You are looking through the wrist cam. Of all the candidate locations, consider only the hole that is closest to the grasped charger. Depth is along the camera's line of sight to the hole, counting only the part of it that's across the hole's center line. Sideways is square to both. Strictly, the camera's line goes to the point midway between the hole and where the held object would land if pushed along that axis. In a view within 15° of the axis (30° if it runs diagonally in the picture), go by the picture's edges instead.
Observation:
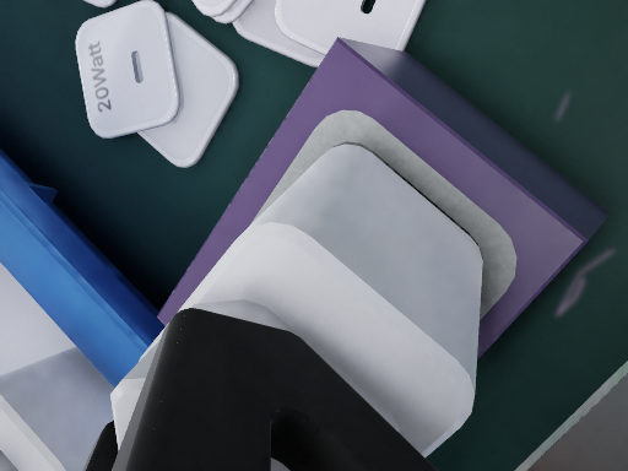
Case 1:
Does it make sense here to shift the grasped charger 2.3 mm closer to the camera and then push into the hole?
No. That move goes the wrong way. Swing the grasped charger's tail end 14° up in the image and 7° farther from the camera, pivoting on its leading end. Turn it 5° counterclockwise, as seen from its tail end. Shift the grasped charger 2.3 mm farther from the camera. Then guide it straight in.

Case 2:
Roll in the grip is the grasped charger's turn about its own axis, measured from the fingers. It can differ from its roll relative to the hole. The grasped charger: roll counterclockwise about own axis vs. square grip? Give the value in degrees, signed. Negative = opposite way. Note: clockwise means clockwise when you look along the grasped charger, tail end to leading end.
-6

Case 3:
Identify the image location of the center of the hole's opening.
(360, 264)

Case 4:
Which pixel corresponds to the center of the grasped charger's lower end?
(358, 262)

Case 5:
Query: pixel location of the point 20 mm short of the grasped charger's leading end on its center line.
(334, 310)

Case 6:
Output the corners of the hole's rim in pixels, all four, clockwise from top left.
(344, 126), (499, 258), (376, 398), (244, 270)

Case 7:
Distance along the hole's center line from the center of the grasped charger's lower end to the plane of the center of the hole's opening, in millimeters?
5.1 mm

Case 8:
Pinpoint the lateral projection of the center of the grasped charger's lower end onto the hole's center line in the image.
(349, 270)

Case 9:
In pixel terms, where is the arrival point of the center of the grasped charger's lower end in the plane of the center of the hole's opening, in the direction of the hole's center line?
(370, 257)
